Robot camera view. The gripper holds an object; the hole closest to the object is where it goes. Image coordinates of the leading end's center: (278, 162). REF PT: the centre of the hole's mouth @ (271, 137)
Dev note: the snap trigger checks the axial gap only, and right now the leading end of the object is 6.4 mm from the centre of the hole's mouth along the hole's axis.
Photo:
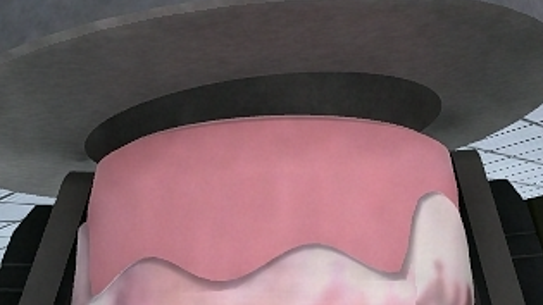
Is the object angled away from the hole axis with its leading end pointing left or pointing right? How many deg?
Right, 5.1°
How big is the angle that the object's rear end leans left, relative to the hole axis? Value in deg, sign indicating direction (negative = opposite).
5.1
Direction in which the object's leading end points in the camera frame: [-0.07, -0.92, 0.39]
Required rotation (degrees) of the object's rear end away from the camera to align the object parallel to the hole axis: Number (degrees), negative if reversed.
0.6
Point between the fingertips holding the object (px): (279, 189)
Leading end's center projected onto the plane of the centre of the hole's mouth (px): (275, 129)
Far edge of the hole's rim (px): (276, 174)
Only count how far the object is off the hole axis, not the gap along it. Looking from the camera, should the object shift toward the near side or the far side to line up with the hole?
Far side
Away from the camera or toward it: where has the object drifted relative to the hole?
Toward it
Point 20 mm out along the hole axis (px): (282, 240)
